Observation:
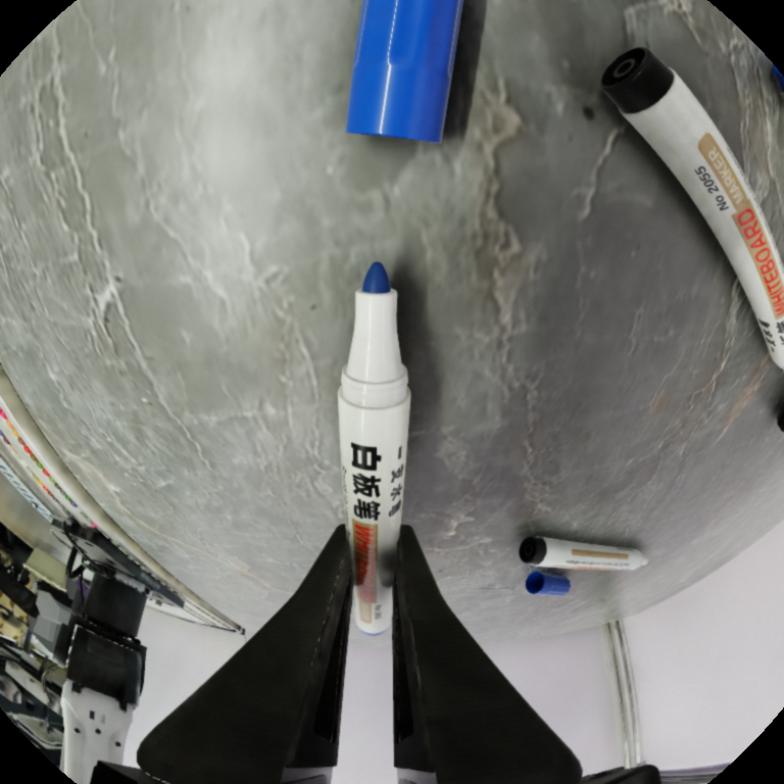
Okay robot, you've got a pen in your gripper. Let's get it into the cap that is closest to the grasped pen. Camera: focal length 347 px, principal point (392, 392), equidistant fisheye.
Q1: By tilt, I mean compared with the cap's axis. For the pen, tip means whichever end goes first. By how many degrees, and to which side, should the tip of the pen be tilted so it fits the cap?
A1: 4° to the right

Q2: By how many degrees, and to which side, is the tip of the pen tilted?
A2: 4° to the left

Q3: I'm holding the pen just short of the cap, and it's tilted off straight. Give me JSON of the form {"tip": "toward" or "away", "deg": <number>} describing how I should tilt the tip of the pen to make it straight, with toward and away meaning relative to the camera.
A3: {"tip": "toward", "deg": 13}

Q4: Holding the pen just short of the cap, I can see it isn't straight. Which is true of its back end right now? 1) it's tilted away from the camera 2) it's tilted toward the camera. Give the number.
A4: 2
